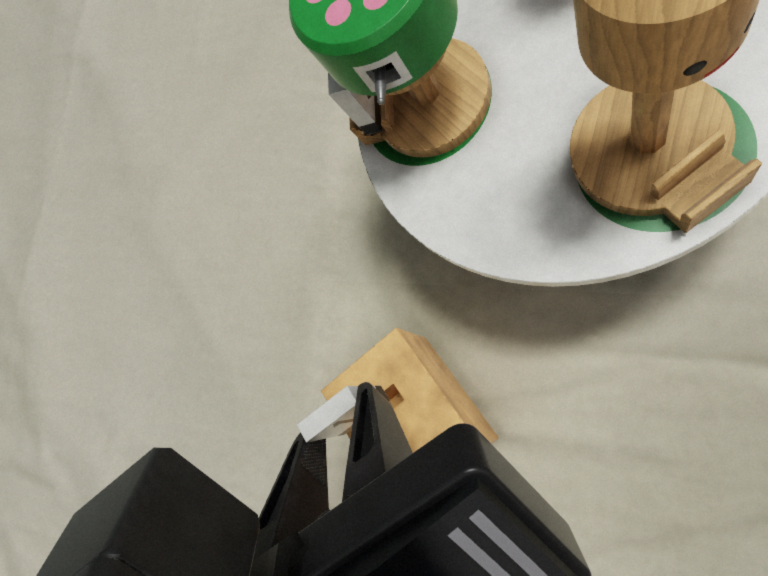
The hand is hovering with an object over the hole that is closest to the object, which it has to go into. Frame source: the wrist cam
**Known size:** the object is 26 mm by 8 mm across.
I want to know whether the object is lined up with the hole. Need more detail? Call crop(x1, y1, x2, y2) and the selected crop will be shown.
crop(250, 340, 420, 510)
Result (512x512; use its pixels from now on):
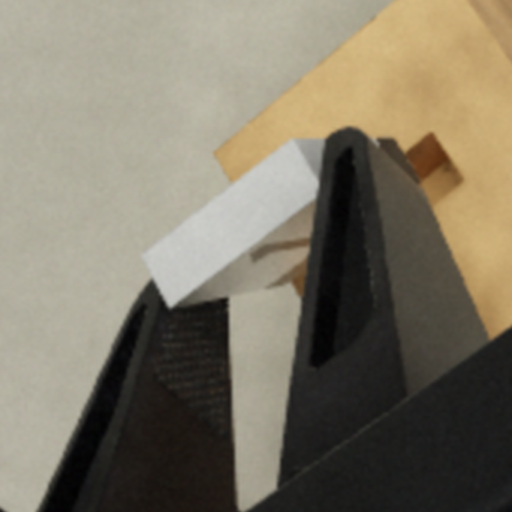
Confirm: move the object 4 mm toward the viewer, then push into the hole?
Not yet. That move goes the wrong way. Tilt the object's rear end 2° toward the top of the picture, pivoting on its leading end. Turn it 2° anticlockwise, as seen from its rear end. Shift the object 4 mm away from the viewer. Then push it straight in.
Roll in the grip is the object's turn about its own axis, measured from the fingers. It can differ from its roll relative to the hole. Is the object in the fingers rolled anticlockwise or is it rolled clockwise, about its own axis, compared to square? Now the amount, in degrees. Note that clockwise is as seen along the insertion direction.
0°
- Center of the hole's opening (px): (383, 208)
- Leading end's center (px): (343, 210)
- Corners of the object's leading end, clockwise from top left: (264, 237), (397, 136), (426, 182), (290, 283)
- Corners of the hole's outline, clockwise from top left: (303, 235), (431, 130), (465, 180), (334, 285)
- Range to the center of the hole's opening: 26.1 cm
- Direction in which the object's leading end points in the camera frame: [0.37, 0.16, 0.91]
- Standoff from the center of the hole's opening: 22 mm
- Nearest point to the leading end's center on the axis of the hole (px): (321, 209)
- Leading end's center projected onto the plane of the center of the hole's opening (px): (403, 209)
